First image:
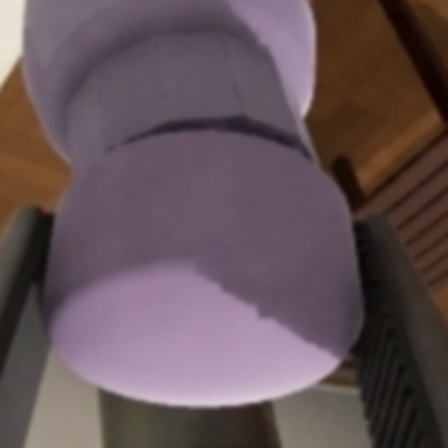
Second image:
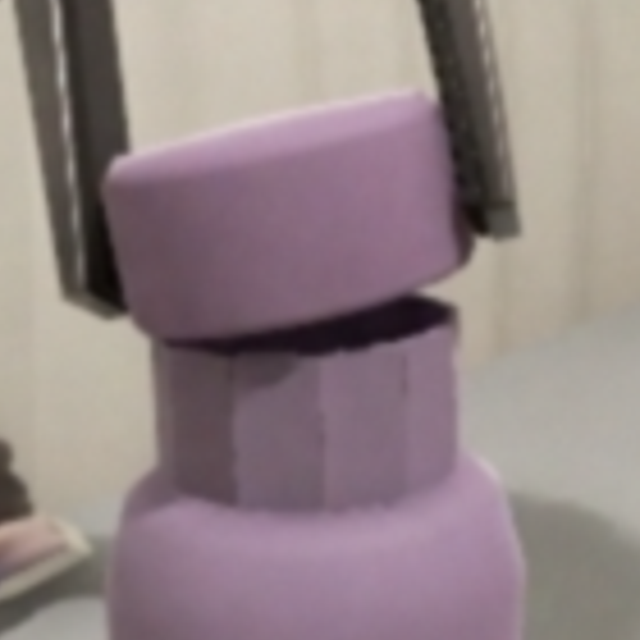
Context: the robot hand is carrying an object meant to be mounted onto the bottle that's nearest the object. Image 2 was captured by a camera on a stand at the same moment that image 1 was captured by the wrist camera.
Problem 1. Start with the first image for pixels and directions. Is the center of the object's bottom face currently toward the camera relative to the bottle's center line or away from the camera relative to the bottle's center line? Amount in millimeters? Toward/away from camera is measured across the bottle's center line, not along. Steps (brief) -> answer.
The first image: leading end at (202, 226), bottle at (198, 205)
The second image: leading end at (304, 289), bottle at (305, 319)
Let g be the gap along the axis, d the offset away from the first image's camera, and s the offset to the right in the first image
s ≈ 0.0 mm
In the first image it looks 4.1 mm out along the axis: 0.8 g + 0.6 d = 4.1
In the second image it looks 4.8 mm out along the axis: 0.98 g - 0.21 d = 4.8
Solving: g = 4.9 mm, d = 0.2 mm
Final answer: away, 0.2 mm
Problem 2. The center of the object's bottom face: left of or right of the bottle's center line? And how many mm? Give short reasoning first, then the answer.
Leading end at (202, 226), bottle at (198, 205)
Gap along the axis ≈ 5.0 mm
Pushed straight on, it lands at (198, 206)
Its miss has a component of 0.2 px right
Scale that way ≈ 5.13 px/mm
Offset = 0.2 / 5.13 = 0.0 mm
Final answer: 0.0 mm
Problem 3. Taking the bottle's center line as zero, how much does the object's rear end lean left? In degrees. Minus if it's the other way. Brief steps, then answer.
Leading end at (202, 226)
20 mm back along its center line: (202, 319)
If it were straight, that would be at (220, 317)
The difference has a component of 17.9 px left
At about 5.72 px/mm, that's 17.9 / 5.72 = 3.1 mm
Its rear end leans asin(3.1 / 20) = 9° that way, so its leading end points right
Final answer: 9
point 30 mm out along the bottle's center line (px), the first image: (224, 342)
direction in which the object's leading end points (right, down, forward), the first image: [0.01, -0.73, 0.68]
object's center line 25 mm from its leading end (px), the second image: (270, 135)
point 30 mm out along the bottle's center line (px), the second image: (295, 132)
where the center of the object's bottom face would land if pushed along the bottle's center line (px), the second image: (306, 320)
